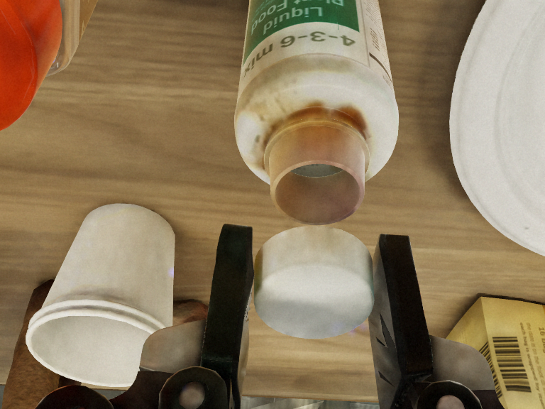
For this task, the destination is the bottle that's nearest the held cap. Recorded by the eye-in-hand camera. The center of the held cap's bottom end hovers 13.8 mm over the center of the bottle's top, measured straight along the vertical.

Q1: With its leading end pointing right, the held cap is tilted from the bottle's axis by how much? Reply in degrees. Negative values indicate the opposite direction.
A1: 0
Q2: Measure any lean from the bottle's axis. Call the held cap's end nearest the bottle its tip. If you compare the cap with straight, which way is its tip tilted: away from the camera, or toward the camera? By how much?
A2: Away from the camera, 3 degrees
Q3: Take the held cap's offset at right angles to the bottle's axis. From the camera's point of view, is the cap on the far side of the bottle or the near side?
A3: The far side
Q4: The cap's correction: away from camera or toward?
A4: Toward the camera.
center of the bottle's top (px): (317, 195)
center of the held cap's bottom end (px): (313, 264)
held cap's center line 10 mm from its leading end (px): (313, 299)
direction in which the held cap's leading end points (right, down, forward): [0.03, -0.69, 0.72]
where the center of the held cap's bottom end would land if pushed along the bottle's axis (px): (312, 220)
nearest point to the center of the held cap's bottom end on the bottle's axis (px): (318, 240)
